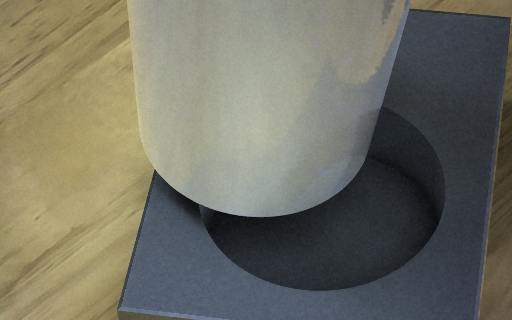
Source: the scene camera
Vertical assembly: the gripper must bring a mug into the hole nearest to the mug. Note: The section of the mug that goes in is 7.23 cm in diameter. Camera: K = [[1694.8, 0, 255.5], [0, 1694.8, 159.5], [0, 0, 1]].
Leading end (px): [254, 128]
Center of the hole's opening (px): [321, 188]
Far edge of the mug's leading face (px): [250, 43]
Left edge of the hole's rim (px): [197, 195]
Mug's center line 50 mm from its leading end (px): [265, 11]
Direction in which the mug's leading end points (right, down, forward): [-0.06, 0.62, 0.78]
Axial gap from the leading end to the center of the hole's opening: 10.9 mm
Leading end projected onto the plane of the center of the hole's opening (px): [256, 151]
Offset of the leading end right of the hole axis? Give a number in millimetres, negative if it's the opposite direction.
-18.5
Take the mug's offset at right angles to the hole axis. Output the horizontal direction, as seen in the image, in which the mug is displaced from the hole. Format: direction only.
left
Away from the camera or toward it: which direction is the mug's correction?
Toward the camera.
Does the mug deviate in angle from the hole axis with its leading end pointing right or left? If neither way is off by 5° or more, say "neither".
Left
